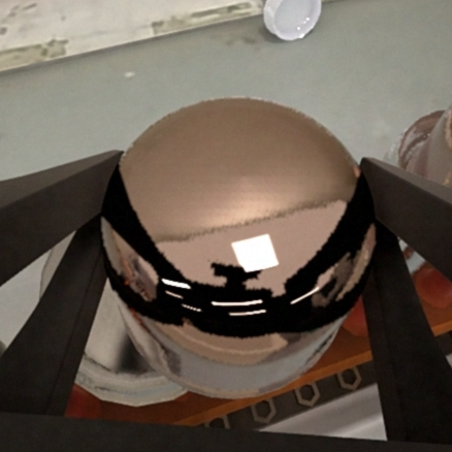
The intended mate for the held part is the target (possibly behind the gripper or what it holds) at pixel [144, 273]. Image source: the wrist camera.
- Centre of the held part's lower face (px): (232, 269)
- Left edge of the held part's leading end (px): (116, 288)
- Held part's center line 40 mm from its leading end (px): (243, 186)
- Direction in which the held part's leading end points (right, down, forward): [-0.06, 0.61, 0.79]
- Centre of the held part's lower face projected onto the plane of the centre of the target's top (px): (232, 275)
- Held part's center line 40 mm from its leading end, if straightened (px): (240, 189)
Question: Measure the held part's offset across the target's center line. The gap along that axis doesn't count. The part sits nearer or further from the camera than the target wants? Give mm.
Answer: Nearer, 4.3 mm.
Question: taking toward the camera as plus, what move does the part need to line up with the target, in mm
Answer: -4.3 mm
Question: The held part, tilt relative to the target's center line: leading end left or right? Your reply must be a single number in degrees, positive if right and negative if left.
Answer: -1
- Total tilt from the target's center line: 1°
